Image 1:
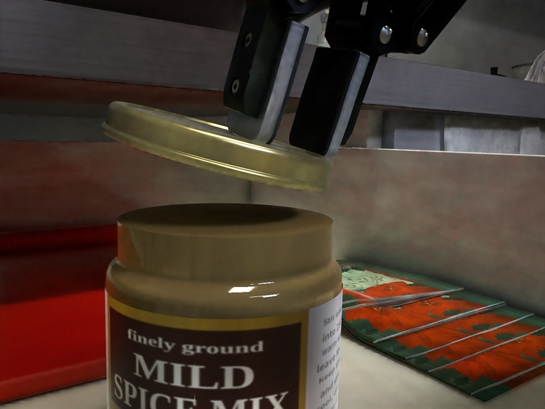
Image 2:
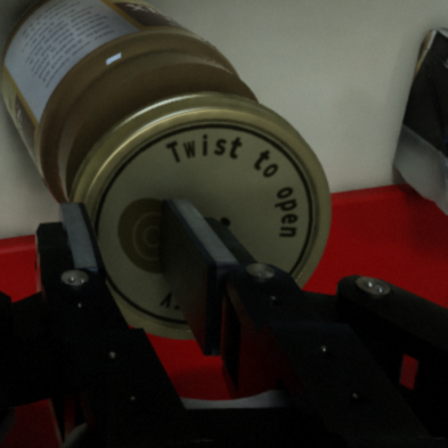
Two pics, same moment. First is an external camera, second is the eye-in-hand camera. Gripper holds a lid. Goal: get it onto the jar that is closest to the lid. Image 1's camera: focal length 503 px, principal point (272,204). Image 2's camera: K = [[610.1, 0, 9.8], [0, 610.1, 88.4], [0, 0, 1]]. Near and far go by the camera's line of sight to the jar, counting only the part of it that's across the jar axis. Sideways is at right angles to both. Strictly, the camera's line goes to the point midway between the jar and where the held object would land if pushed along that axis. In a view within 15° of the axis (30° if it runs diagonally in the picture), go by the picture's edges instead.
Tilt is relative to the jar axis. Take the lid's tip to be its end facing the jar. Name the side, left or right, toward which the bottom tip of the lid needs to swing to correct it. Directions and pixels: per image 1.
right
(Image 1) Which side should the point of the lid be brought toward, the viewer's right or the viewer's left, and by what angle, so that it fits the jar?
The viewer's right, 13.5°
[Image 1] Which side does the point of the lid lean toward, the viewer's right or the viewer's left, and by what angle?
The viewer's left, 13.5°
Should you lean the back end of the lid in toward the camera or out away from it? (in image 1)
away
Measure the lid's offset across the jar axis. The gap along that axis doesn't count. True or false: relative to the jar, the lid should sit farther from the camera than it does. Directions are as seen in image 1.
False
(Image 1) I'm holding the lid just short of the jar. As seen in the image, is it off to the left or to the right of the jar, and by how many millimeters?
To the left, 3 mm
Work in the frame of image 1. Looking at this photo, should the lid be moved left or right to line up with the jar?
It should be moved right.
